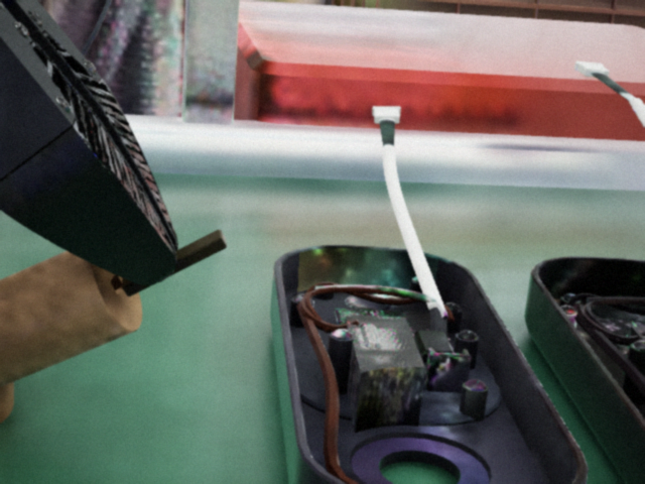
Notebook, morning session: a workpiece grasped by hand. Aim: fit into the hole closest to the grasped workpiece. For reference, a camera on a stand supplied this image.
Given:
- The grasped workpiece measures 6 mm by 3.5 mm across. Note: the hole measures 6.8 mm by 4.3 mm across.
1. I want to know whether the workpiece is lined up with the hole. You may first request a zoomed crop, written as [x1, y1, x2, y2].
[60, 190, 230, 360]
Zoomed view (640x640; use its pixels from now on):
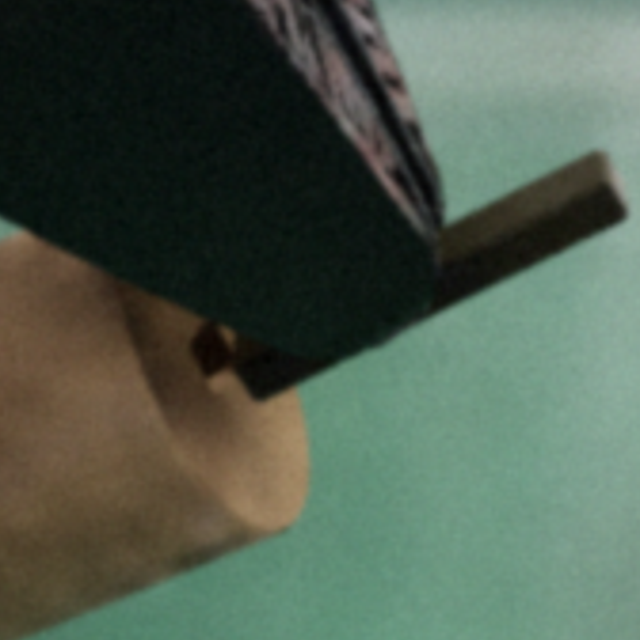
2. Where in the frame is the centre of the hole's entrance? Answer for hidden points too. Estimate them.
(213, 355)
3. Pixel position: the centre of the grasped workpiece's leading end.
(243, 369)
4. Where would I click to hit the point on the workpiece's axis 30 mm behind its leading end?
(617, 181)
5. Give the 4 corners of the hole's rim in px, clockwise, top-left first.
(211, 313), (238, 363), (216, 398), (188, 346)
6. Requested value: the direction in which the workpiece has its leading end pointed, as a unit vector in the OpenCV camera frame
[-0.89, 0.45, 0.07]
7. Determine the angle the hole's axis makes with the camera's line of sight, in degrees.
69 deg
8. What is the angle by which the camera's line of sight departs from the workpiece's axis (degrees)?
77 deg
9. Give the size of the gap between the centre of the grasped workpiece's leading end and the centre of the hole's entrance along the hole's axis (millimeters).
3.1 mm
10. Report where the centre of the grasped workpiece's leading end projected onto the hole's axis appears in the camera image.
(250, 339)
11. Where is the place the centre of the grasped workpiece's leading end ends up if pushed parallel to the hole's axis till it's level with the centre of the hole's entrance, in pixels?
(205, 385)
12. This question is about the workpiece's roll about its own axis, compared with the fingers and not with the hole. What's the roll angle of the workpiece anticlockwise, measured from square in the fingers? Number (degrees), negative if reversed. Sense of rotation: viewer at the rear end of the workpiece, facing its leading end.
10
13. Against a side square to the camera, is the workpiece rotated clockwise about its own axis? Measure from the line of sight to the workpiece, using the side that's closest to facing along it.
No
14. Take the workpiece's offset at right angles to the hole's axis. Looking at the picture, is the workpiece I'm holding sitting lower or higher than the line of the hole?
lower
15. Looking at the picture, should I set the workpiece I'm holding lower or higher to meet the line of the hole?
higher
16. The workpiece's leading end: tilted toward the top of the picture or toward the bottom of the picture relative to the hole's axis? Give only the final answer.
Down
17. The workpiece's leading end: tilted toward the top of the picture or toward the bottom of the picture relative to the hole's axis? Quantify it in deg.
Down, 4 deg
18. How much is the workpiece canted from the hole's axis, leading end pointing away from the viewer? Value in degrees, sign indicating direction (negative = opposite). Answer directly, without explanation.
-8
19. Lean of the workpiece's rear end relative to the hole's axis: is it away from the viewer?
Yes
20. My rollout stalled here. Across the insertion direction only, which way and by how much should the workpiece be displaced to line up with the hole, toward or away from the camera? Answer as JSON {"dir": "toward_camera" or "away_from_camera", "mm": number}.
{"dir": "away_from_camera", "mm": 3.7}
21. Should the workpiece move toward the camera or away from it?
away
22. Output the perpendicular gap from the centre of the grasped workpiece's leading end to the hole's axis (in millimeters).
4.1 mm
